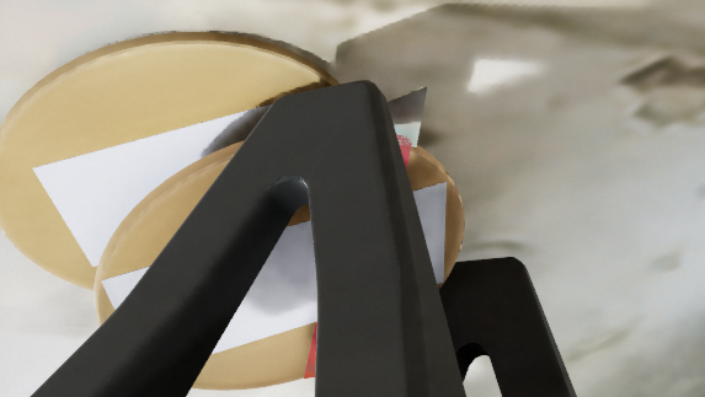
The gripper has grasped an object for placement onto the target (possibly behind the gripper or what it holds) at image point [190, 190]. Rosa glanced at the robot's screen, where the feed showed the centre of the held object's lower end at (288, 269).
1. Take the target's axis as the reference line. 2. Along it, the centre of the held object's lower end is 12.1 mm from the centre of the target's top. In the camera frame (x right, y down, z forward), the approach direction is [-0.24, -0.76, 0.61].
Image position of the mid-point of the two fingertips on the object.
(417, 190)
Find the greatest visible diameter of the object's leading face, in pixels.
380
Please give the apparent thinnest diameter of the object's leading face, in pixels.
235
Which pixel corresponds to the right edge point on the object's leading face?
(460, 223)
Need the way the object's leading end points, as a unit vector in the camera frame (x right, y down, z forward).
[-0.34, -0.71, 0.62]
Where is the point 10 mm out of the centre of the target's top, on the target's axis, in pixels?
(197, 242)
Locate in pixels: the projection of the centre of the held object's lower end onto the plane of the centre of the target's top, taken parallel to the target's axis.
(275, 208)
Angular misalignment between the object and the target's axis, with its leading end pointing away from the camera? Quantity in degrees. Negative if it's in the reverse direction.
2
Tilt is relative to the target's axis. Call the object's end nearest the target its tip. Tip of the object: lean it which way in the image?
Right
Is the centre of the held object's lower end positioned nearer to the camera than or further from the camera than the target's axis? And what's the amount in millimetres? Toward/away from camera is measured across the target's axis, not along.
7.4 mm further
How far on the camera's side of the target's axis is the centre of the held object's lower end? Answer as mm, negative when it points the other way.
-7.4
